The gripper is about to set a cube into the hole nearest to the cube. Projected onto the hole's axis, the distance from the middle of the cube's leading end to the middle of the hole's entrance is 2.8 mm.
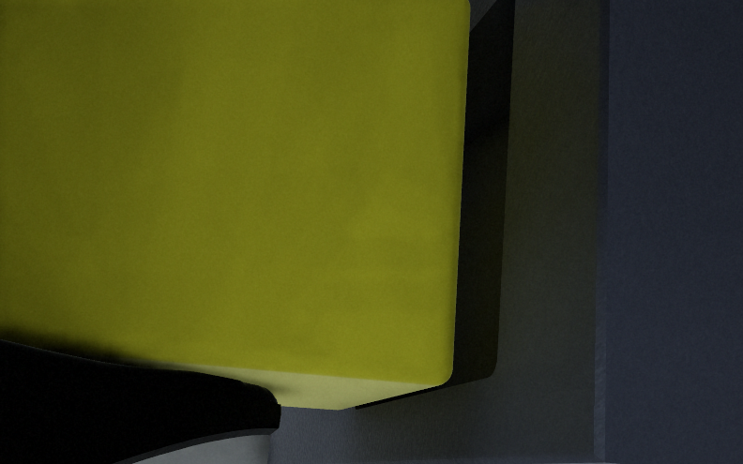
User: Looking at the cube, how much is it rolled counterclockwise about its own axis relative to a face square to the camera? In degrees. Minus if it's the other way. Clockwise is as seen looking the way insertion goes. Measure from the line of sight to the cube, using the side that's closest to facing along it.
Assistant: +19
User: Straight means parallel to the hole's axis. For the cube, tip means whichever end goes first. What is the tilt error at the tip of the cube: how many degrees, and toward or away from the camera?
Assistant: 2° toward the camera
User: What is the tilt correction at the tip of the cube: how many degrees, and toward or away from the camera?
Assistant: 2° away from the camera
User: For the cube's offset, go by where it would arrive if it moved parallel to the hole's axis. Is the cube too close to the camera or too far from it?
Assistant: Too far
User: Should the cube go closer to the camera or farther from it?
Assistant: Closer
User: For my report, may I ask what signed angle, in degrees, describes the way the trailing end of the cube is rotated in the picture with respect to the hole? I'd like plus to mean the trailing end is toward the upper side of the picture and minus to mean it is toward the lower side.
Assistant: -2°
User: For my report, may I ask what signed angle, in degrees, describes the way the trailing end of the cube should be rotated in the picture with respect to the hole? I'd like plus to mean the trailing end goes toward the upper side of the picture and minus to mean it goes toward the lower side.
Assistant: +2°
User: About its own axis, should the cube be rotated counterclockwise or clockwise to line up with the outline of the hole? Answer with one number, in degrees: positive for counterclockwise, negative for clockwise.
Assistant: +1
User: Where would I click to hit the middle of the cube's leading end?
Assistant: (401, 233)
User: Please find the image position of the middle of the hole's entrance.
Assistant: (423, 225)
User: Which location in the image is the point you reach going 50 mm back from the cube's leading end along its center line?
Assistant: (92, 180)
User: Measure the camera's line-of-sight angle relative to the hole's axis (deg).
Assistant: 70 deg
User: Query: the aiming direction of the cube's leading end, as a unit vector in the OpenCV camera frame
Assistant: [0.91, 0.13, 0.39]
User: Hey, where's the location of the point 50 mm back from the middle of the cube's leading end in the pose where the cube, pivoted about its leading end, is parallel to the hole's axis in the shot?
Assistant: (93, 166)
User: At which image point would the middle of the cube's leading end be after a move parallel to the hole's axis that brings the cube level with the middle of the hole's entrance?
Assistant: (415, 236)
